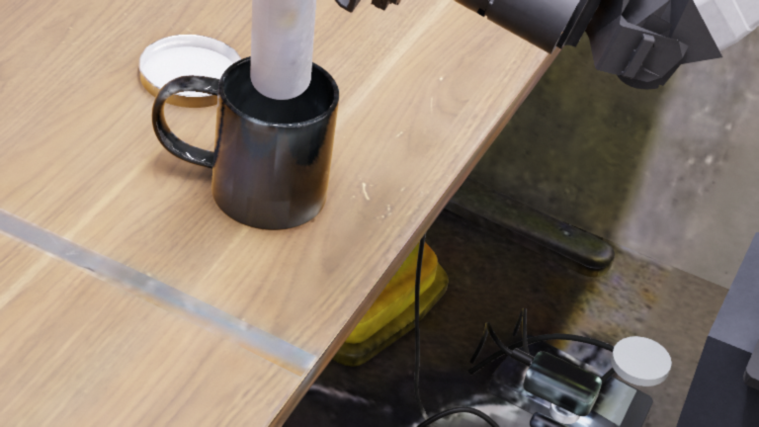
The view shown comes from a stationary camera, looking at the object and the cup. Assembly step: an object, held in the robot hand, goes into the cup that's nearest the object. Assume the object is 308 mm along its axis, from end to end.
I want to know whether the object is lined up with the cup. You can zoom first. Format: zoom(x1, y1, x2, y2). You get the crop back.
zoom(190, 0, 400, 210)
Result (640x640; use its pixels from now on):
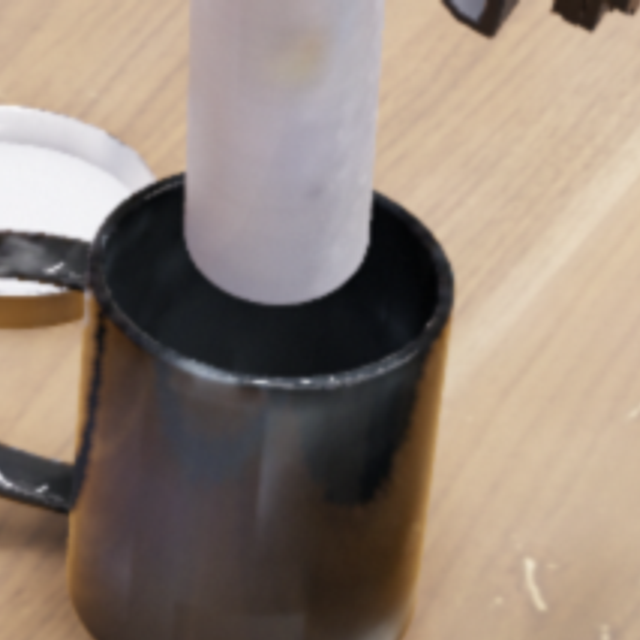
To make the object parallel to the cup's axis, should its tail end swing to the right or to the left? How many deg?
Right, 2 degrees
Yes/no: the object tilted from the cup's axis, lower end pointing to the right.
Yes
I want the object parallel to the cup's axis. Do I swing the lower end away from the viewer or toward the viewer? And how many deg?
Toward, 14 degrees
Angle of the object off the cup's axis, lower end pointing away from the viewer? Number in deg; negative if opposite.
14
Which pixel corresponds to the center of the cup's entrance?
(272, 269)
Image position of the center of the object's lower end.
(276, 234)
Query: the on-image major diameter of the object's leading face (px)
184 px
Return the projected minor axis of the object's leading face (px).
143 px
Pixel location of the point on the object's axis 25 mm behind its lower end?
(279, 168)
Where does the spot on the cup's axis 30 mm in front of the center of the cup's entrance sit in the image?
(282, 171)
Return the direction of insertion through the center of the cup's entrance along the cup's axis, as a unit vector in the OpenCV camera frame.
[-0.12, 0.75, 0.65]
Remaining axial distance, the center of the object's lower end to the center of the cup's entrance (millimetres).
10.8 mm
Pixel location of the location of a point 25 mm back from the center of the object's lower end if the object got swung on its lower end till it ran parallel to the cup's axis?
(284, 151)
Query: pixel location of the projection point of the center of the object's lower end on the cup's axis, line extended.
(276, 234)
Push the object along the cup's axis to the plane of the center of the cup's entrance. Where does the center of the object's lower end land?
(273, 269)
